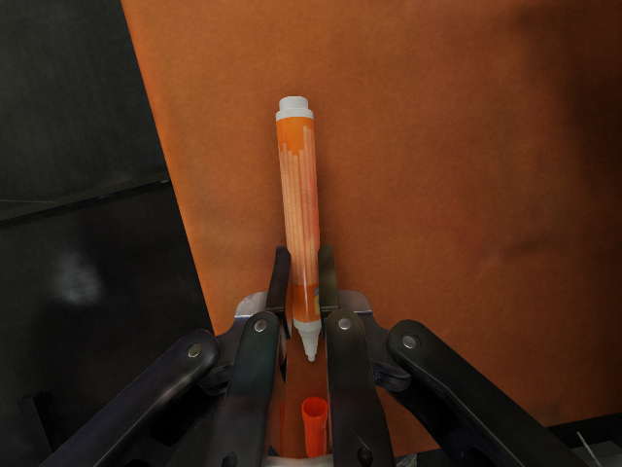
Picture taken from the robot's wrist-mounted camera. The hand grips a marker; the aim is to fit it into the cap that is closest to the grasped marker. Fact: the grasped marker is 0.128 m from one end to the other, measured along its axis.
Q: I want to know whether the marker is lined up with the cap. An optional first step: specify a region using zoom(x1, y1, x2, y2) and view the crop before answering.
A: zoom(230, 280, 410, 460)
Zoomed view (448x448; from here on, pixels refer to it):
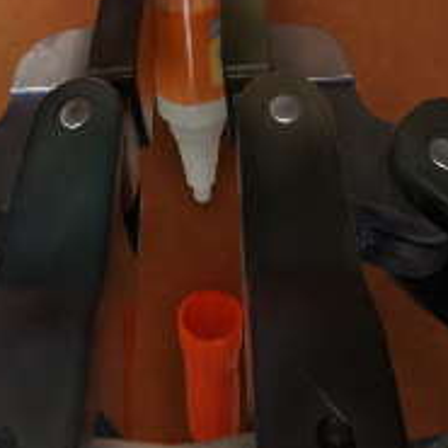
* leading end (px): [202, 198]
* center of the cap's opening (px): [210, 314]
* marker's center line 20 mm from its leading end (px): [197, 119]
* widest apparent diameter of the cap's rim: 56 px
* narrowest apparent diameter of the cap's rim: 49 px
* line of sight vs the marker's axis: 47°
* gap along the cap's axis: 29.5 mm
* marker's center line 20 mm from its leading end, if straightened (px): [199, 111]
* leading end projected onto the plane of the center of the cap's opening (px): [206, 321]
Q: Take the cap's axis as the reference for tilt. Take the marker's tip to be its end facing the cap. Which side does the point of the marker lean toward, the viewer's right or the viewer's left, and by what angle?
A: The viewer's right, 2°
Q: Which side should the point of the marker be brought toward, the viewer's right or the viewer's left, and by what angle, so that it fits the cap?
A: The viewer's left, 2°
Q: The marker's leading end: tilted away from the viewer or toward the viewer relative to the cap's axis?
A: away
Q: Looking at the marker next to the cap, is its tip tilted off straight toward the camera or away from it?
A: Its tip is tilted off away from the camera.
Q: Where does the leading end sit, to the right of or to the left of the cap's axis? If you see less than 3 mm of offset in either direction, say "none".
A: none
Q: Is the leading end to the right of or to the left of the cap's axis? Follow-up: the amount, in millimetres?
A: 0.9 mm left
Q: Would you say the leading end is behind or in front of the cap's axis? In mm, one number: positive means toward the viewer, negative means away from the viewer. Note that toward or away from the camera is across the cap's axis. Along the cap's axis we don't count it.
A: 1.6
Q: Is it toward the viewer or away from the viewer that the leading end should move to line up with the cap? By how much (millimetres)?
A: 1.6 mm away
